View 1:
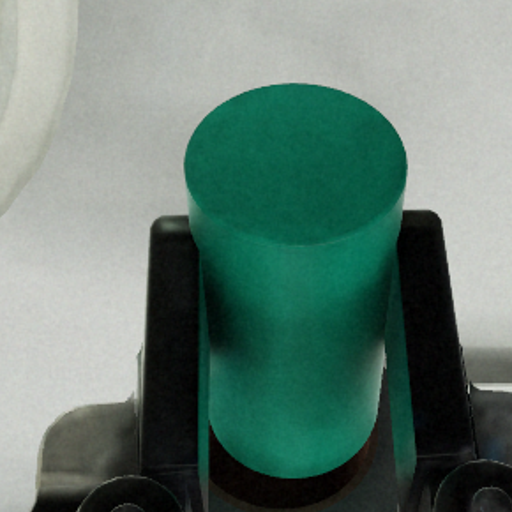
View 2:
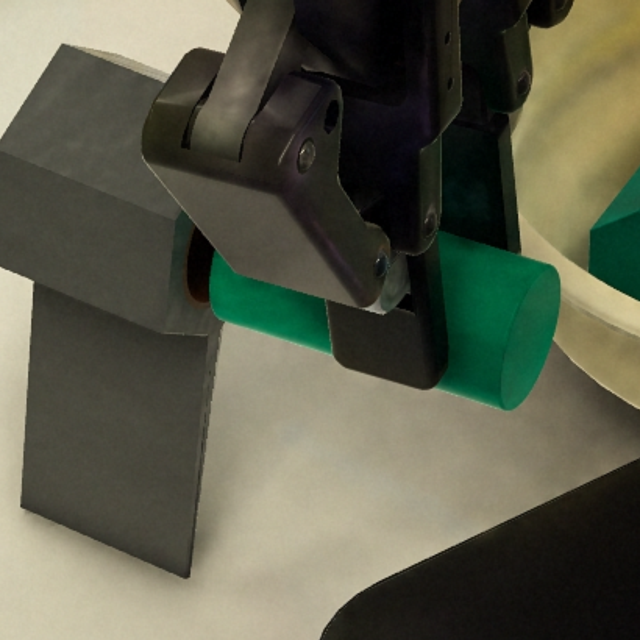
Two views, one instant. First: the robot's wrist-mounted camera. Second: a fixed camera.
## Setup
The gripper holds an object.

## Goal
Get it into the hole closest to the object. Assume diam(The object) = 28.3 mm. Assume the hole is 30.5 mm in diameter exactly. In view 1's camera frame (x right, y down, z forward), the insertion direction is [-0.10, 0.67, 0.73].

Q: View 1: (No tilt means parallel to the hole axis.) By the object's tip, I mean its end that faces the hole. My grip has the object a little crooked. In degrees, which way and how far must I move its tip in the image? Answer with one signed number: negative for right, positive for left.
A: 4.0°

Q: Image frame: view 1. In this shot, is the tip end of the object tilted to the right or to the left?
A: It's tilted to the right.

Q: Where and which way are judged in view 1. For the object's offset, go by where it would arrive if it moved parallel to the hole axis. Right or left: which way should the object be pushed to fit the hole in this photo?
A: It should be pushed to the left.

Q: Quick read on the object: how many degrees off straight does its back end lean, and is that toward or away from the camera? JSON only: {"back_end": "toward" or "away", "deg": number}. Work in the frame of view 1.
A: {"back_end": "toward", "deg": 2.1}

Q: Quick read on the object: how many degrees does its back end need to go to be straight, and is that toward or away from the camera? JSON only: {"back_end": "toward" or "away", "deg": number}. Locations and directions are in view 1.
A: {"back_end": "away", "deg": 2.1}
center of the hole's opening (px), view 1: (279, 425)
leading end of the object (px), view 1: (292, 401)
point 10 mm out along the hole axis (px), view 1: (284, 392)
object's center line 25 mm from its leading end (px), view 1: (294, 315)
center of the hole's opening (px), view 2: (228, 227)
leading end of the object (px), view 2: (242, 248)
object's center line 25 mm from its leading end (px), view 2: (361, 285)
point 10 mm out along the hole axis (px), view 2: (274, 245)
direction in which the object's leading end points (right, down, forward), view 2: [-0.89, -0.29, 0.36]
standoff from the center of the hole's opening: 4.0 mm
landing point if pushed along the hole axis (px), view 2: (223, 240)
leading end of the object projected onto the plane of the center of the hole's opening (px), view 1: (290, 414)

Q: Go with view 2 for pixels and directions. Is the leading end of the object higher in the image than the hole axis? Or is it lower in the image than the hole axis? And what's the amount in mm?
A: 2.8 mm lower

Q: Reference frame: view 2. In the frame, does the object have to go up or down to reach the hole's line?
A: It has to go up in the frame.
